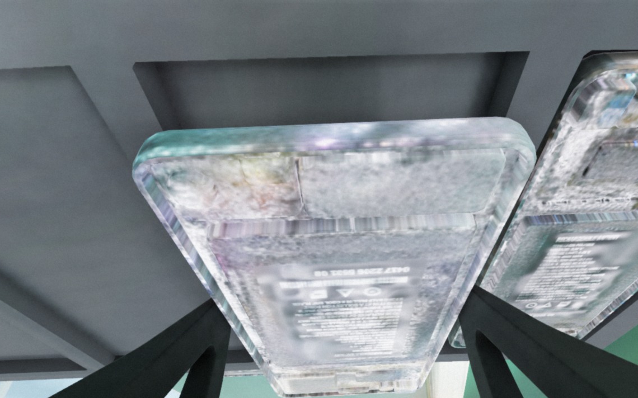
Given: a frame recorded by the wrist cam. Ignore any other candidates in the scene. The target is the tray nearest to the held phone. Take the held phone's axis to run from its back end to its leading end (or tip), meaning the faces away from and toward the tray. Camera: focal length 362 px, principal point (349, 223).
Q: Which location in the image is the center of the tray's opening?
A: (342, 277)
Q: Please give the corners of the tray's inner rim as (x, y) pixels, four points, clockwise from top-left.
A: (130, 60), (527, 47), (417, 354), (274, 361)
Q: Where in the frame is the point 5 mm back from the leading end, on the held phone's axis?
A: (346, 328)
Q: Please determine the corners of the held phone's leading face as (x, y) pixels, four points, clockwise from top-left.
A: (126, 128), (537, 111), (418, 376), (279, 384)
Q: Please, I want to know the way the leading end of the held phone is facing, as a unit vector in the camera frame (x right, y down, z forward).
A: [-0.05, -0.78, 0.63]
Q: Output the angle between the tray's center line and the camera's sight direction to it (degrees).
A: 58°
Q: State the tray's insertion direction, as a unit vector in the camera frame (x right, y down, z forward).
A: [-0.05, -0.76, 0.65]
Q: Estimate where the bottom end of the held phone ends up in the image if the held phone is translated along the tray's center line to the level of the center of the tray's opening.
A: (343, 272)
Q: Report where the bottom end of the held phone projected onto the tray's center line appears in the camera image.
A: (343, 319)
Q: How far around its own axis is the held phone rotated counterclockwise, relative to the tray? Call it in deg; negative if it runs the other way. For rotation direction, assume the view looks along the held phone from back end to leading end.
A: 0
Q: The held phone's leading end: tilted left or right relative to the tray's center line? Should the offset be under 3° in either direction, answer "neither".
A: neither
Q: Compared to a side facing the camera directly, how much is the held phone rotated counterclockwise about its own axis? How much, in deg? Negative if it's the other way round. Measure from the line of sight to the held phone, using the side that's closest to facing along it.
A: 0
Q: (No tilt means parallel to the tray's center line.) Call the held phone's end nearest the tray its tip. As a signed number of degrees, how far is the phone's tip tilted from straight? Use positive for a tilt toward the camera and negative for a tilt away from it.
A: +2°
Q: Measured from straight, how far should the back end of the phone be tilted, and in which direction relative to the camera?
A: 2°, toward the camera
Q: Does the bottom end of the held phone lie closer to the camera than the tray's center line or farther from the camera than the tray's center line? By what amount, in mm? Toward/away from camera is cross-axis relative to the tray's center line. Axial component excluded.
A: Closer, 3.6 mm
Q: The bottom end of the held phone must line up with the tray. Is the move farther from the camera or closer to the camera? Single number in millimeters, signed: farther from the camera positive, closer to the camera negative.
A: 3.6
